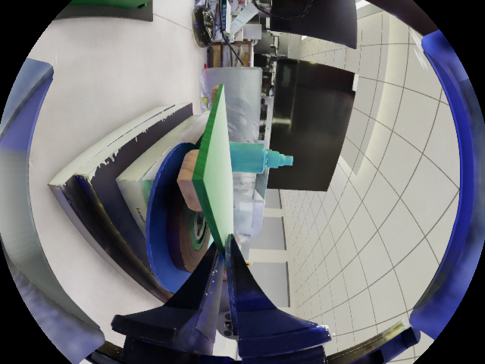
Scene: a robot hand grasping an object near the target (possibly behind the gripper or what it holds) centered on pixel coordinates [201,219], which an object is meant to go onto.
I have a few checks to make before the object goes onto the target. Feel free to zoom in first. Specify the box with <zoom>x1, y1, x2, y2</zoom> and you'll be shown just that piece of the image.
<zoom>80, 10, 360, 290</zoom>
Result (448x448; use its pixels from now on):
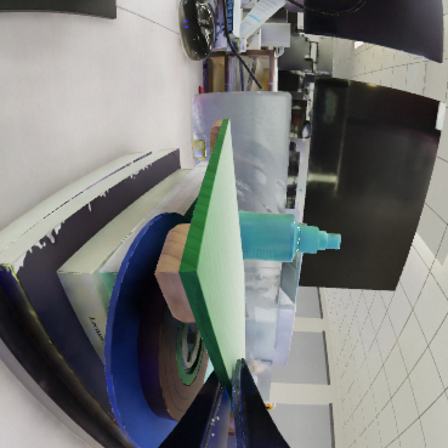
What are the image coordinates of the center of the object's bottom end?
[216, 274]
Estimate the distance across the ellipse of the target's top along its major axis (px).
174 px
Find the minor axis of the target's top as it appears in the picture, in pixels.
50 px
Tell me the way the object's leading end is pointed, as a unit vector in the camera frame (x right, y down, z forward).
[-1.00, 0.06, -0.01]
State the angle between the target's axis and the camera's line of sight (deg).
74.3°
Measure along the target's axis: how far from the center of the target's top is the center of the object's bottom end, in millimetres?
11.1 mm
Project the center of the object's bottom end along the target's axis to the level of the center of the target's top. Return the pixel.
[196, 273]
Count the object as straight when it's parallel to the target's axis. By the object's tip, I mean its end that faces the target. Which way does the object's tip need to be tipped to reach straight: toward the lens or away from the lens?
Away from the lens, by 2.4°.
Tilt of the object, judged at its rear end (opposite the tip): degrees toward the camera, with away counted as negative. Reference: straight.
-2.4°
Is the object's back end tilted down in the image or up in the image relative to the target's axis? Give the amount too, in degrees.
up, 7.1°
